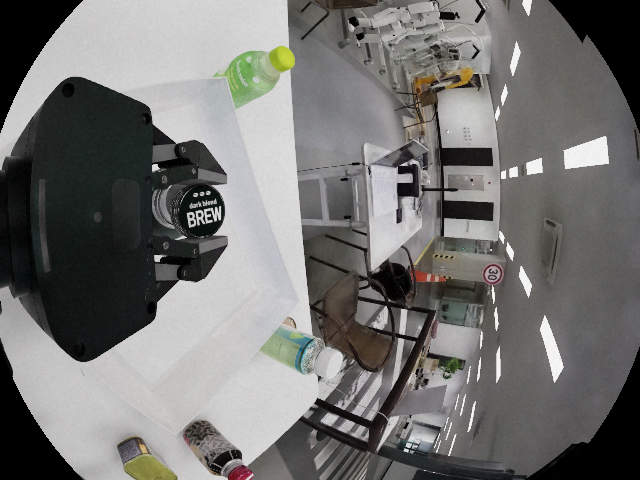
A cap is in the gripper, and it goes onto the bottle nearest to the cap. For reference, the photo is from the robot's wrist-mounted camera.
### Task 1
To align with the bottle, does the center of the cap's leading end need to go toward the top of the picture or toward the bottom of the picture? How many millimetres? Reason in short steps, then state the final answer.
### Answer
Leading end at [193, 211], bottle at [185, 201]
Gap along the axis ≈ 9.7 mm
Pushed straight on, it lands at [188, 211]
Its miss has a component of 10.7 px toward the bottom of the picture
Scale that way ≈ 1.32 px/mm
Offset = 10.7 / 1.32 = 8.1 mm
So: up, 8.1 mm

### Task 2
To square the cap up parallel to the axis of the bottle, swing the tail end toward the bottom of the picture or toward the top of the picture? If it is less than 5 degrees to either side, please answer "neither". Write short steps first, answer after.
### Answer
Leading end at [193, 211]
10 mm back along its center line: [198, 211]
If it were straight, that would be at [198, 210]
The difference has a component of 0.1 px toward the bottom of the picture
At about 1.45 px/mm, that's 0.1 / 1.45 = 0.1 mm
Its tail end leans asin(0.1 / 10) = 1° that way, so its leading end points toward the top of the picture
So: neither

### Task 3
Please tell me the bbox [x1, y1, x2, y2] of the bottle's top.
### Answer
[166, 179, 204, 223]

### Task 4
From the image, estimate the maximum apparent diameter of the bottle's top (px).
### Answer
44 px

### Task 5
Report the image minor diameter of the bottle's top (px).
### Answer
39 px

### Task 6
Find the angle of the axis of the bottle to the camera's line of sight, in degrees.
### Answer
22 degrees

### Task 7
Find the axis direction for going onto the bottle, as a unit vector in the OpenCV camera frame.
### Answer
[-0.82, -0.07, 0.57]

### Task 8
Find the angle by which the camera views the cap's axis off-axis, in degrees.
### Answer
23 degrees

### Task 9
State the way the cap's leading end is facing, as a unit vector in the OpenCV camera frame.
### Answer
[-0.81, -0.08, 0.58]
